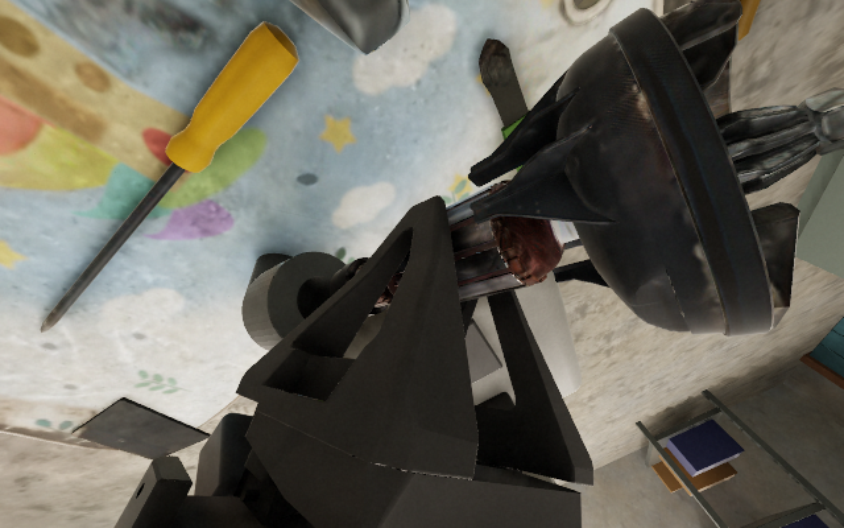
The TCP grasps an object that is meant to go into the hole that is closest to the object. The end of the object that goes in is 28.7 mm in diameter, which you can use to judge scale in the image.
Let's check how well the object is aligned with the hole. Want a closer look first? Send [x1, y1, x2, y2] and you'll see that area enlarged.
[280, 170, 580, 470]
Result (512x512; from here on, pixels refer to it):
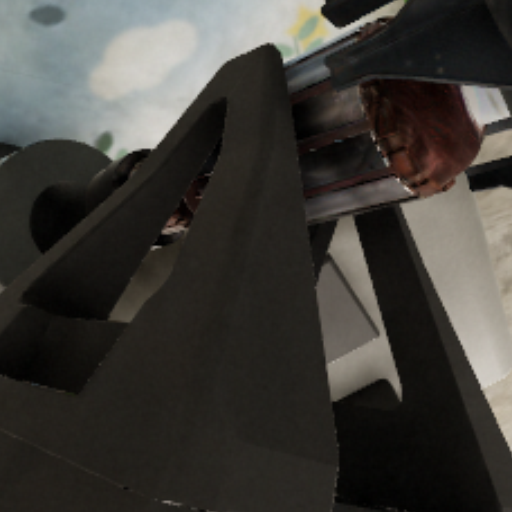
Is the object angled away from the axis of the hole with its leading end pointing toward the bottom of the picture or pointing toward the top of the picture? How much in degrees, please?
Down, 3°
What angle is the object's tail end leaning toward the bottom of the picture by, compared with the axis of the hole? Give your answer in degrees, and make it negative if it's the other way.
-3
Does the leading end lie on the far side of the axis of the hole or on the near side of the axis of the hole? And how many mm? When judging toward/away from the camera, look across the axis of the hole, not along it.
Near side, 0.4 mm
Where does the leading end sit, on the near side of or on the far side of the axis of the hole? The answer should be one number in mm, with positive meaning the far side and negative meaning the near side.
-0.4
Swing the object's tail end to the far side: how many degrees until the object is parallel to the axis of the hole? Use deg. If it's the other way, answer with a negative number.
-1
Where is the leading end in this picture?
(120, 208)
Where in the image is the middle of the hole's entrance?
(71, 222)
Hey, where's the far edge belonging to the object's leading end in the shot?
(153, 200)
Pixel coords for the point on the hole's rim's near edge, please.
(30, 233)
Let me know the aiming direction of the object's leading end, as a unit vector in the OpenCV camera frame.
[-0.73, 0.27, 0.63]
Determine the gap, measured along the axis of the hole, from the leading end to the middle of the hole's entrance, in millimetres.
31.6 mm
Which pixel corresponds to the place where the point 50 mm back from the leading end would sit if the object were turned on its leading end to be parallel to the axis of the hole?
(236, 177)
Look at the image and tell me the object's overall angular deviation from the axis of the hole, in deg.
3°
